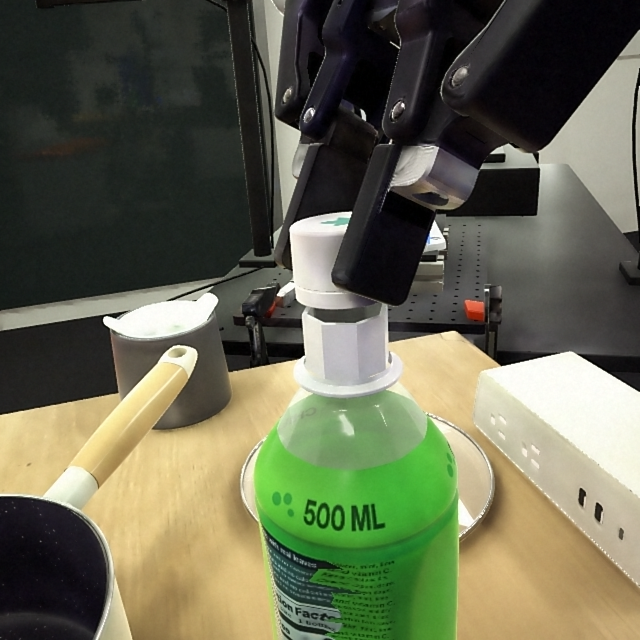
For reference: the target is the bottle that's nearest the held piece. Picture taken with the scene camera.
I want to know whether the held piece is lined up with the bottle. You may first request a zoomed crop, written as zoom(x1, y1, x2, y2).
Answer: zoom(260, 210, 420, 370)
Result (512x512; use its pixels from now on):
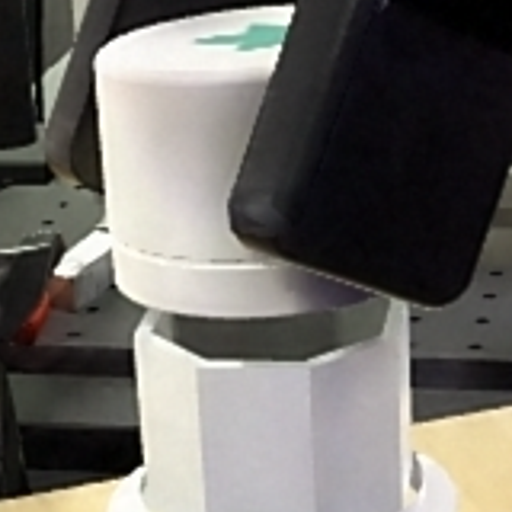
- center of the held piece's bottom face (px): (281,263)
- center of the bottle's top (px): (271,315)
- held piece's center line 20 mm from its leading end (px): (261,43)
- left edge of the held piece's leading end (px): (116,278)
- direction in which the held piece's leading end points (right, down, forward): [0.10, 0.94, 0.34]
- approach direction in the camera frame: [0.06, 0.92, 0.38]
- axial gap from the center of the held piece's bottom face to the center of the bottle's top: 3.4 mm
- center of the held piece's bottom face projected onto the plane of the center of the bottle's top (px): (283,299)
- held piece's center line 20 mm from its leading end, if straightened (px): (270,45)
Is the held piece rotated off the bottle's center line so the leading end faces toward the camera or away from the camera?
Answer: toward
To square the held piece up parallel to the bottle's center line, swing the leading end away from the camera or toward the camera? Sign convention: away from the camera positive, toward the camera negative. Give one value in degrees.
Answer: 2.7
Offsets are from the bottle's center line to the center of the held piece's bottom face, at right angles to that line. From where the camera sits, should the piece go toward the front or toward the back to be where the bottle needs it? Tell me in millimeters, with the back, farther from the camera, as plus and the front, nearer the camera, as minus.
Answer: -4.0 mm
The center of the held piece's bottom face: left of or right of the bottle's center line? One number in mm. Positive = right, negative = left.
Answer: 1.1
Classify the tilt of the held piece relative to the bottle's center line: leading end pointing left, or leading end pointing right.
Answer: right
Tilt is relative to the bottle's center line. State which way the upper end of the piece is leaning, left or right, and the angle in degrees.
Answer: Left, 2.0 degrees
